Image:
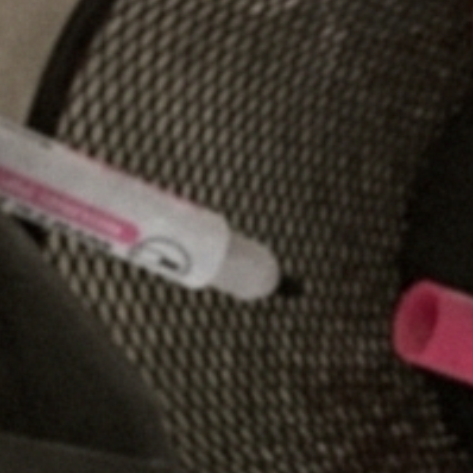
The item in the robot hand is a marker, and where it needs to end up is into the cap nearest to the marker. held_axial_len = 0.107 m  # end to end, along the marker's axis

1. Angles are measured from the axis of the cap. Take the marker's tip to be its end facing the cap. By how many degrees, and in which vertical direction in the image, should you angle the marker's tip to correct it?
4° up
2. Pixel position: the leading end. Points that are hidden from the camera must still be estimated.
x=303, y=294
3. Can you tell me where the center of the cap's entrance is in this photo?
x=416, y=320
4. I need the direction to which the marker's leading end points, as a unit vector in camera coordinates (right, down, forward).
[0.86, 0.42, 0.28]
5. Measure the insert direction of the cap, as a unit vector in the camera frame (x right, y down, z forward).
[0.90, 0.36, 0.27]
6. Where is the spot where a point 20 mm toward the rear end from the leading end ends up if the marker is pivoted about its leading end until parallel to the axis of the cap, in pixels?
x=171, y=248
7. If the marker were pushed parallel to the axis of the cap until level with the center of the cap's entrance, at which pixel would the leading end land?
x=413, y=332
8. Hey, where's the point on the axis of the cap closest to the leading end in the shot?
x=307, y=282
